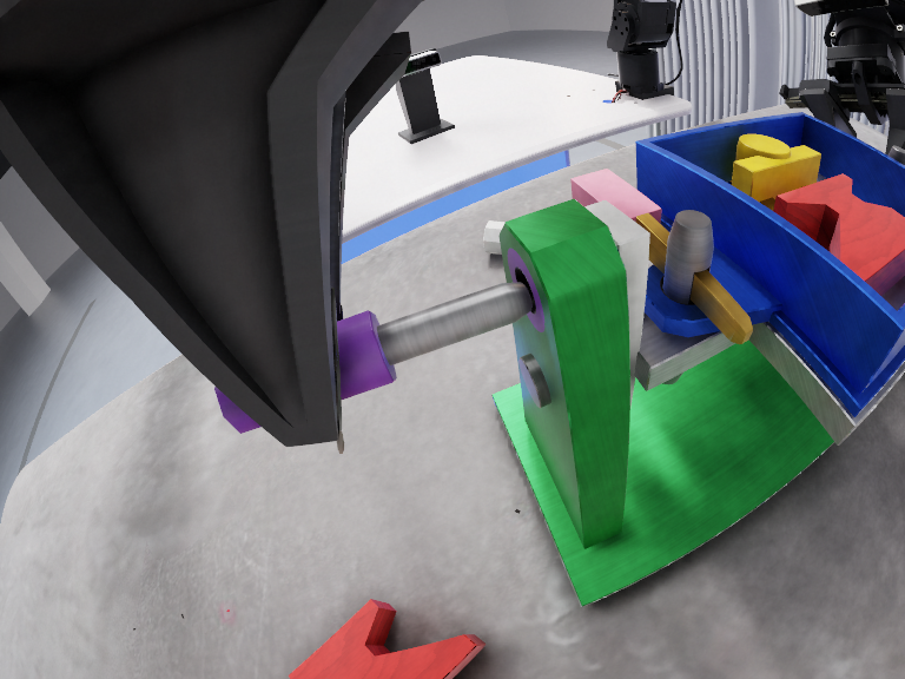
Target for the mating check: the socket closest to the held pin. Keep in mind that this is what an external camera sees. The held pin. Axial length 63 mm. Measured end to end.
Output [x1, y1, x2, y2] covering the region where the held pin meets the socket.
[370, 220, 590, 440]
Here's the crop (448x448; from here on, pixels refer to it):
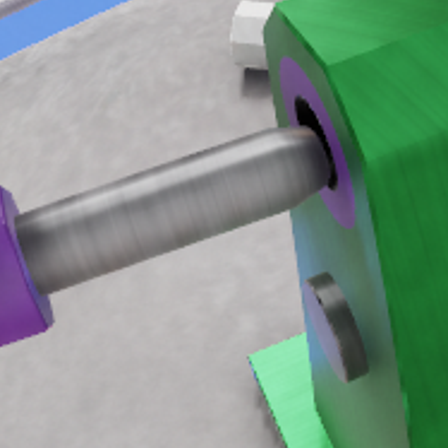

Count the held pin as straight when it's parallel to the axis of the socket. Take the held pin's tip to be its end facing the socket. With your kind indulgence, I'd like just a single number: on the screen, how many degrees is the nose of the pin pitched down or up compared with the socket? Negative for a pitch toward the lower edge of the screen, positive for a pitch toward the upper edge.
-4°

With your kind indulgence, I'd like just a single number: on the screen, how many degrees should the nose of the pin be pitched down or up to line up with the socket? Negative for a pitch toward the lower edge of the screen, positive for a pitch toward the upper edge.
+4°

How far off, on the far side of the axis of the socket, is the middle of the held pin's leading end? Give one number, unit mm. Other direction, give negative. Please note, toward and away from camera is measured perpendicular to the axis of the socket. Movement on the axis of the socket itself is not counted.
-2

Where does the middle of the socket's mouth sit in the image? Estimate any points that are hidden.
[316, 142]

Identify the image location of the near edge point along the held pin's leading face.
[327, 152]

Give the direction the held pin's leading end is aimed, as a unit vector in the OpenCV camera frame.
[0.94, -0.33, 0.05]

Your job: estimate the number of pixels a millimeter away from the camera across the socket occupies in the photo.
2.3

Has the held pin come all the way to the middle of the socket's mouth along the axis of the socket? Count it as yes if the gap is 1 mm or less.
Yes

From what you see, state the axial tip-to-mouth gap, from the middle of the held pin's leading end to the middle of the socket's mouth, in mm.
1

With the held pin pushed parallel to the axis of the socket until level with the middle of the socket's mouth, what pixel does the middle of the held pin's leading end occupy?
[326, 152]

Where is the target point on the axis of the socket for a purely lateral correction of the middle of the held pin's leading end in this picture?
[309, 145]

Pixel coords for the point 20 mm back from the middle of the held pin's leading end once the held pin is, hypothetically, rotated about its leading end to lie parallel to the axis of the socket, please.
[124, 236]
